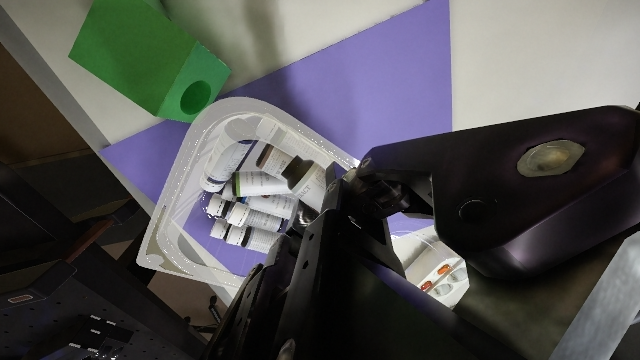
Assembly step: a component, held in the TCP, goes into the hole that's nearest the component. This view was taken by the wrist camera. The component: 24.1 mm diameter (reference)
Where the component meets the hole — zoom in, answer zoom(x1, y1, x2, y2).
zoom(60, 0, 390, 330)
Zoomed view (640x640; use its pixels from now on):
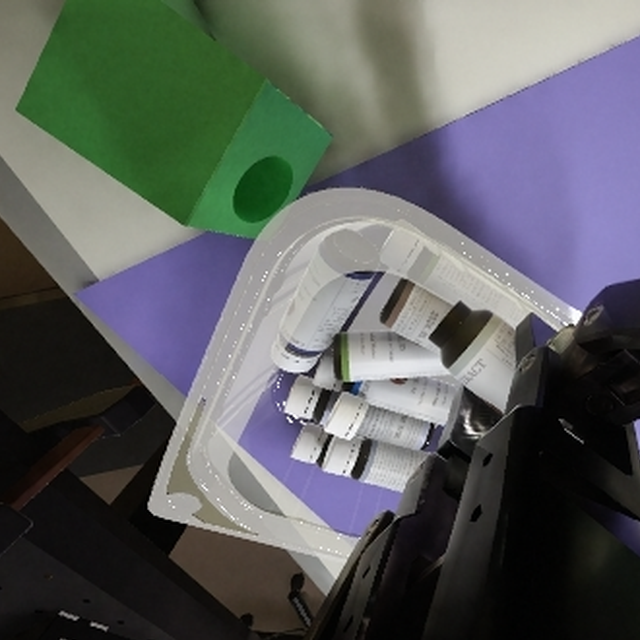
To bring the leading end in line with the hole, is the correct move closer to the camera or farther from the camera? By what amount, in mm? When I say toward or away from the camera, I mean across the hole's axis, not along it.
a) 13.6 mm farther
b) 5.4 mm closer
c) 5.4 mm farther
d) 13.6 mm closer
a
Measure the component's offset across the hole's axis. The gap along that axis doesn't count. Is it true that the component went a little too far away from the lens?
No
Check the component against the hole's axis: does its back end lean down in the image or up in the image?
Down
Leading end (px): [443, 319]
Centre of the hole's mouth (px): [264, 190]
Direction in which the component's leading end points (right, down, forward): [-0.76, -0.63, -0.14]
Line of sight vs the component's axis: 88°
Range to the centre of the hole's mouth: 16.1 cm
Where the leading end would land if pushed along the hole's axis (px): [239, 174]
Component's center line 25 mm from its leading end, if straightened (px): [508, 364]
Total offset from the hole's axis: 13.6 mm
